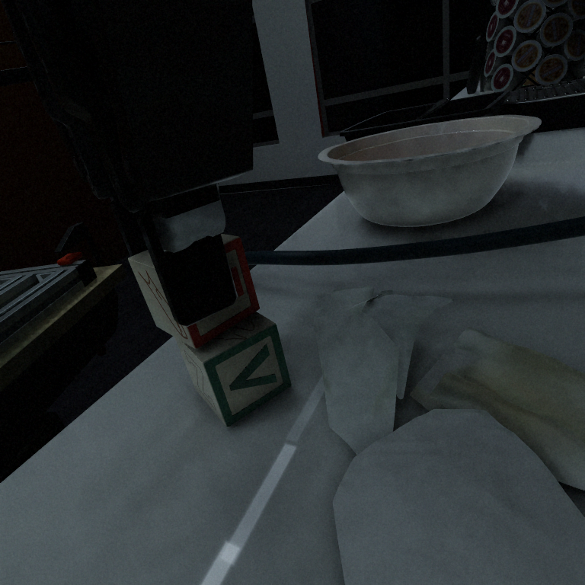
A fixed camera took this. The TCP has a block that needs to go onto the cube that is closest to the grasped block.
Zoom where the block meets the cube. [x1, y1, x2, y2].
[100, 220, 320, 440]
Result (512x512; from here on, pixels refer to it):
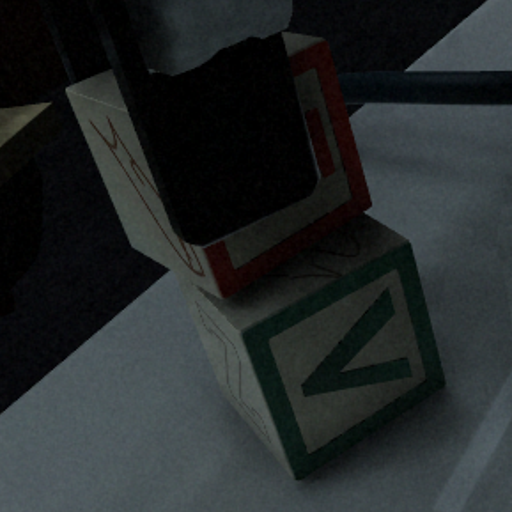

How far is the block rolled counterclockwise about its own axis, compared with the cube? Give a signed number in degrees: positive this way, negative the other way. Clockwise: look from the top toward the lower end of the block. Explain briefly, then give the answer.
Across its lower end, its midline runs from (173,272) to (319,187)
Matched to the cube, that would run from (167,268) to (326,190)
So it's rolled about 9° counterclockwise
=> +9

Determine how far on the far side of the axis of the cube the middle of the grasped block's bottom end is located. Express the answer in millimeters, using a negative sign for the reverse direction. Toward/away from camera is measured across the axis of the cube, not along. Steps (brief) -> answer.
Lower end at (250,227), cube at (284,249)
Gap along the axis ≈ 1.7 mm
Pushed straight on, it lands at (253,236)
Its miss has a component of 22.6 px farther from the camera
Scale that way ≈ 2.86 px/mm
Offset = 22.6 / 2.86 = 7.9 mm
=> +7.9

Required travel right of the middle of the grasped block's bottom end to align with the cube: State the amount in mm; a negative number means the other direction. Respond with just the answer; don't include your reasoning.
+4.1

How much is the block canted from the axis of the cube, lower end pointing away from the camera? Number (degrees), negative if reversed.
0

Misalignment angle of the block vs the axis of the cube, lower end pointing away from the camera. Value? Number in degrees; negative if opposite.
0
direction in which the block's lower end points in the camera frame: [0.20, 0.87, 0.44]
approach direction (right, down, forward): [0.19, 0.87, 0.45]
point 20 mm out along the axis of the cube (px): (248,138)
